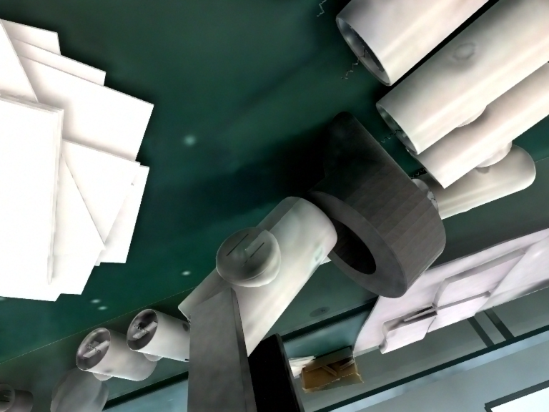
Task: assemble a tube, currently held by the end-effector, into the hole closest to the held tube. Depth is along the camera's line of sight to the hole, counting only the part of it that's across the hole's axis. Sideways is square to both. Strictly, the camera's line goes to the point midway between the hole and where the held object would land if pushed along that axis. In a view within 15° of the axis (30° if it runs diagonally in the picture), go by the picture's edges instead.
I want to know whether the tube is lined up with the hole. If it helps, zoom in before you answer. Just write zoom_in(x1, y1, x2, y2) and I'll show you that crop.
zoom_in(90, 100, 380, 390)
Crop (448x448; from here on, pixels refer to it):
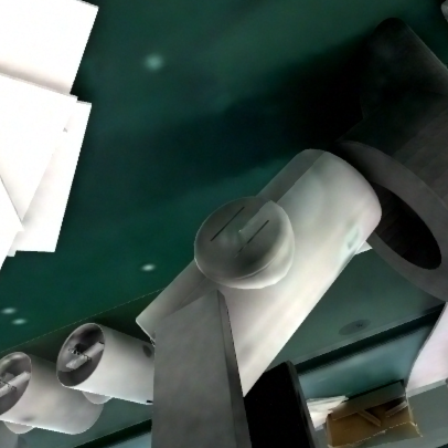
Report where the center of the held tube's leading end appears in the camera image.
[339, 186]
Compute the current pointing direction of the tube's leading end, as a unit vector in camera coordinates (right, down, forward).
[0.64, -0.65, 0.42]
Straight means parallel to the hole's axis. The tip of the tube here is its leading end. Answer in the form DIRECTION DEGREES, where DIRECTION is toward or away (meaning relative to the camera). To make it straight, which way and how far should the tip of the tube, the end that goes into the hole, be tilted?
toward 7
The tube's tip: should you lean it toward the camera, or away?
toward
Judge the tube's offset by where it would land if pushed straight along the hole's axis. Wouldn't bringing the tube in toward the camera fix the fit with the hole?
Yes
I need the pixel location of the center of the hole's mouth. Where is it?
[394, 225]
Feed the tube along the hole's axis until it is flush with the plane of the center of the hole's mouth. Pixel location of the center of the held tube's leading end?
[346, 180]
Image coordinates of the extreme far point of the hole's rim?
[377, 235]
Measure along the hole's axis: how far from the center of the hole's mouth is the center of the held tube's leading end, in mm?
4.3 mm
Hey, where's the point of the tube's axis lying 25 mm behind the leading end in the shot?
[303, 227]
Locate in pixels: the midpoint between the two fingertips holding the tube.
[232, 350]
